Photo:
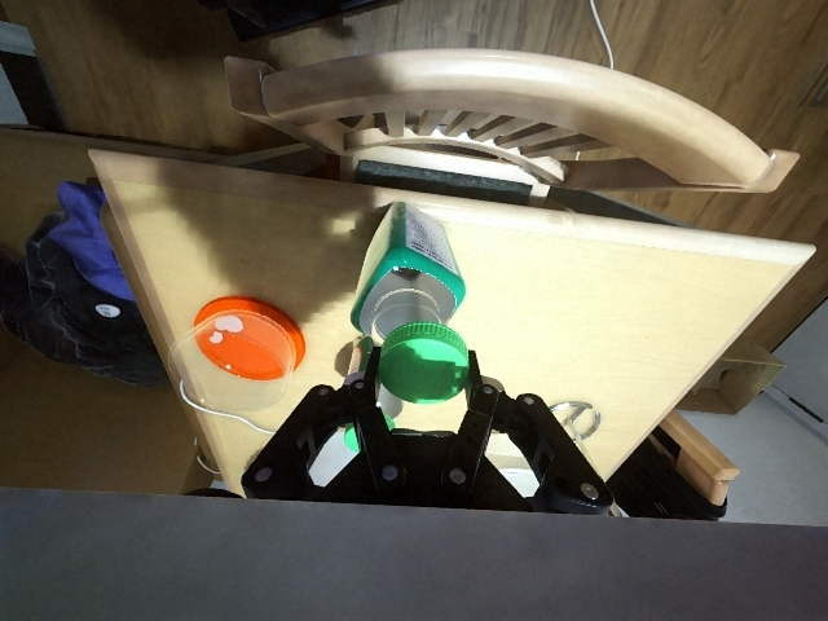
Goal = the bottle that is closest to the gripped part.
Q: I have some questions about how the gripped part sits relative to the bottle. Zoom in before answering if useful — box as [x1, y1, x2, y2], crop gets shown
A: [310, 220, 500, 410]
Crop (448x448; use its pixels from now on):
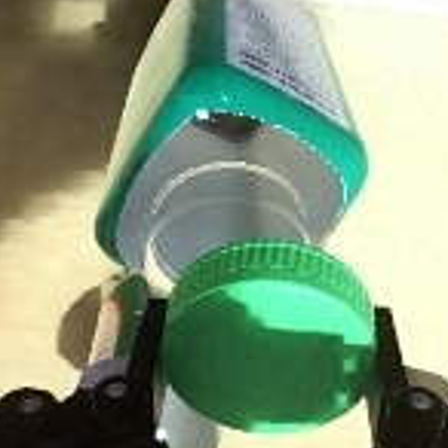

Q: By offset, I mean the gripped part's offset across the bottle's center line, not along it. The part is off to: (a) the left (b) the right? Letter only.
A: b

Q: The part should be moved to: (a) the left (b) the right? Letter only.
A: a

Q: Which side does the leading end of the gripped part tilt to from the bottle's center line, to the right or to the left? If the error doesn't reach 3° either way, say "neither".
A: right

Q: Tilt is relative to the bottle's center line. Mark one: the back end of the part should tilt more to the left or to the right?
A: right

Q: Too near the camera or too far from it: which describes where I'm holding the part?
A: Too far from it.

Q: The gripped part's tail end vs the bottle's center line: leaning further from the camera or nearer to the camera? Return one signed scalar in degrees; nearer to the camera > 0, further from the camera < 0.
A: -1

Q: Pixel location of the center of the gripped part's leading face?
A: (269, 321)

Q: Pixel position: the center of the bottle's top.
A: (229, 240)

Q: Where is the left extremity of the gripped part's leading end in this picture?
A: (167, 320)

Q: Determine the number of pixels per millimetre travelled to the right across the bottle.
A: 3.1

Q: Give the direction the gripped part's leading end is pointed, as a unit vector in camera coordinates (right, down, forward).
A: [0.06, -0.56, 0.83]

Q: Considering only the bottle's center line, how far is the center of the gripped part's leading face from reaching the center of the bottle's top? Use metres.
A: 0.036 m

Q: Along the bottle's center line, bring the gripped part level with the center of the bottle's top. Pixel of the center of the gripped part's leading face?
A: (263, 248)

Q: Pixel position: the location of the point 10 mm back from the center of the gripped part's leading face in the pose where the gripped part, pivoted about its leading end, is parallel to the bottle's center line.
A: (271, 345)

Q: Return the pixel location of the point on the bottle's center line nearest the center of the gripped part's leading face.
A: (229, 313)
